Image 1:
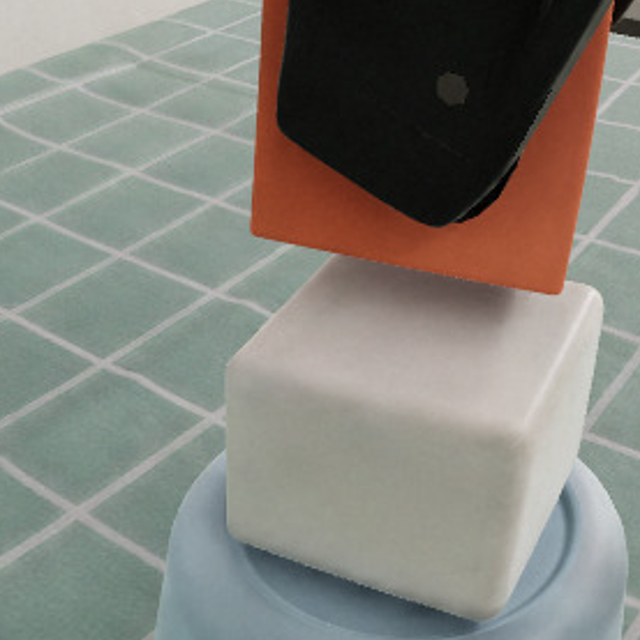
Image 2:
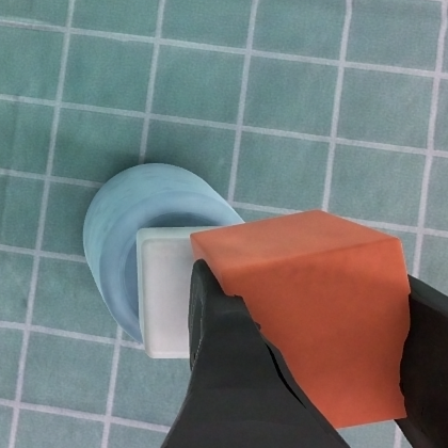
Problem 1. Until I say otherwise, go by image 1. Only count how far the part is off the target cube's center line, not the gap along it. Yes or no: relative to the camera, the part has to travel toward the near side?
Yes
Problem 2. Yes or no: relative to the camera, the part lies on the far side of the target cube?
Yes
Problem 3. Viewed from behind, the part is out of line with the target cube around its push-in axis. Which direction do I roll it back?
Clockwise
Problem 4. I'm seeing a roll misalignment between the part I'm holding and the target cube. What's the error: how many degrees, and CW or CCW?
10° CCW
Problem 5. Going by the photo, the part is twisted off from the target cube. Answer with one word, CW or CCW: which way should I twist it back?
CW
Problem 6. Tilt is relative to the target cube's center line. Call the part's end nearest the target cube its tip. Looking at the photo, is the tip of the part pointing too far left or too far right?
It's pointing too far left.
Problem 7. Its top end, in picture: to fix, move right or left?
left
